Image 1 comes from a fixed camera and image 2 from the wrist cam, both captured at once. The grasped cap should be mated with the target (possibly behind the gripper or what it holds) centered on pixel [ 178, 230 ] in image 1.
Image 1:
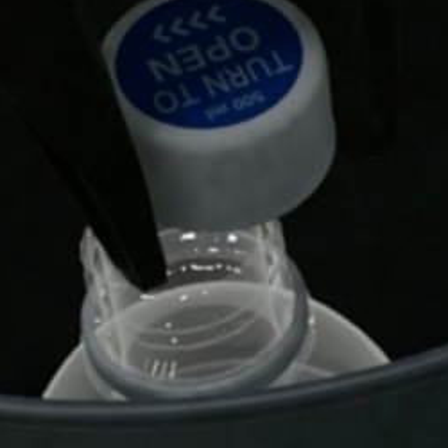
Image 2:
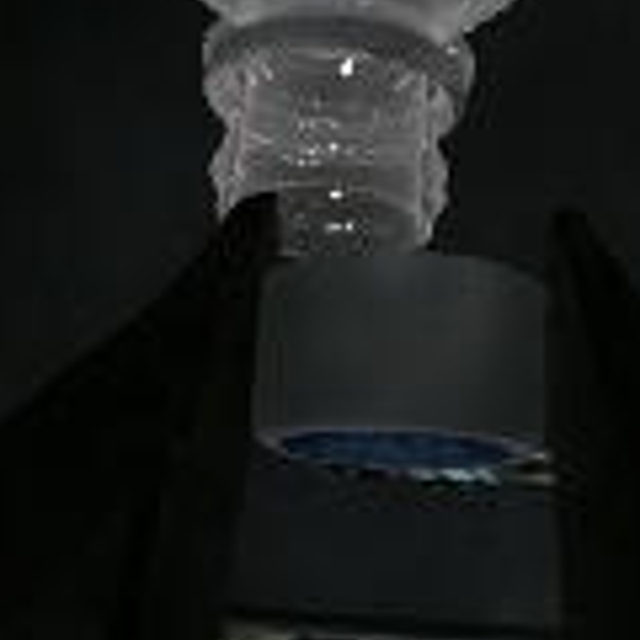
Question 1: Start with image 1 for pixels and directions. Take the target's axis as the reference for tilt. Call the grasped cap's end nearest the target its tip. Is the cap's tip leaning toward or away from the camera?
It's leaning away from the camera.
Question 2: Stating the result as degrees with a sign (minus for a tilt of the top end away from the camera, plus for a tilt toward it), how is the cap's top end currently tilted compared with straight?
+4°
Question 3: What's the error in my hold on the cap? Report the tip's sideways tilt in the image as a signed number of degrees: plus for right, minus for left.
-2°
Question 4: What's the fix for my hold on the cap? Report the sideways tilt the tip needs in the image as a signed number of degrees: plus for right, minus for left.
2°
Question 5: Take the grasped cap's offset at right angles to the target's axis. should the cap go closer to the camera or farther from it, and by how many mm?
closer to the camera, 6.3 mm
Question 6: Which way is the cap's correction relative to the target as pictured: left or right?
Left
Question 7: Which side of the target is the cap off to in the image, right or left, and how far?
Right, 7.4 mm
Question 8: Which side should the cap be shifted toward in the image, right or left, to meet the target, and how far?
Left, 7.4 mm
